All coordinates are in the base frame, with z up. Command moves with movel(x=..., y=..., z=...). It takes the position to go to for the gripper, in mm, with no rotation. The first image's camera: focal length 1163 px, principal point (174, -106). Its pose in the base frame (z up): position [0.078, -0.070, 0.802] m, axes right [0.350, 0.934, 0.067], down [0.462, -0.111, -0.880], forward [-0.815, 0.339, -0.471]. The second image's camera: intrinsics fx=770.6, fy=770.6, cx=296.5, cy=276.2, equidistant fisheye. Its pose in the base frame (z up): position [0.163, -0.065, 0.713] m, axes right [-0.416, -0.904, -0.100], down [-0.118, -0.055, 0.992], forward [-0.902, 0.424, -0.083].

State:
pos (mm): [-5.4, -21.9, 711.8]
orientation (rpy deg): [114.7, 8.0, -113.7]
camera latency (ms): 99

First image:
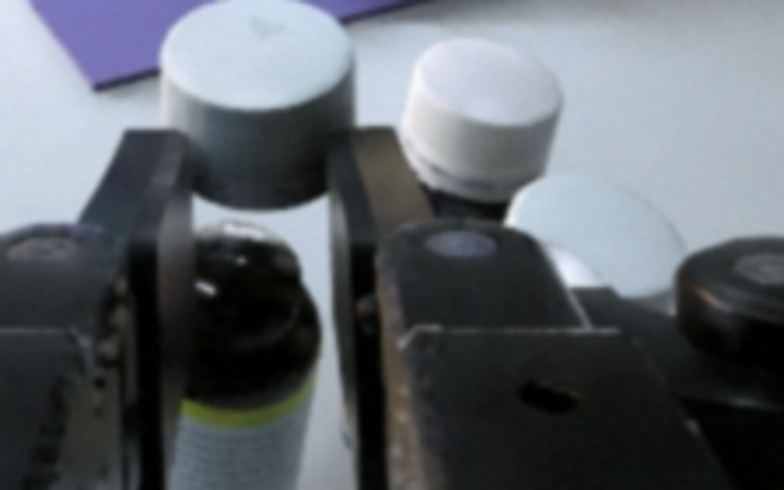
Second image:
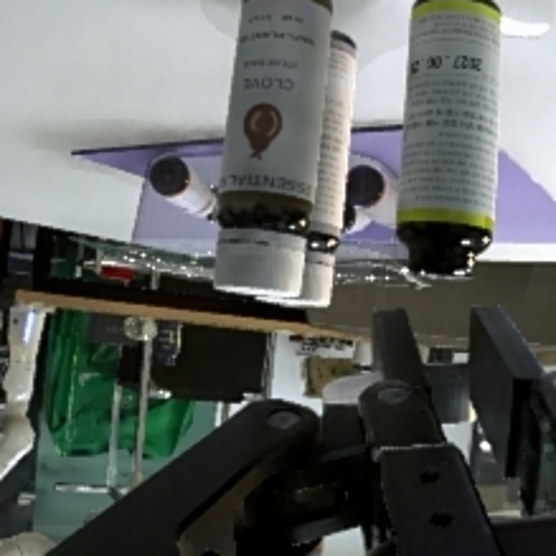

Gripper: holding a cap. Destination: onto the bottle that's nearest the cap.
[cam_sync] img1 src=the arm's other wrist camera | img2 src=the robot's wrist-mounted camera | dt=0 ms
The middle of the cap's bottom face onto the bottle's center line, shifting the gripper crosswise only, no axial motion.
movel(x=-7.3, y=-21.8, z=711.8)
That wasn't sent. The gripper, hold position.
movel(x=-5.4, y=-21.9, z=711.8)
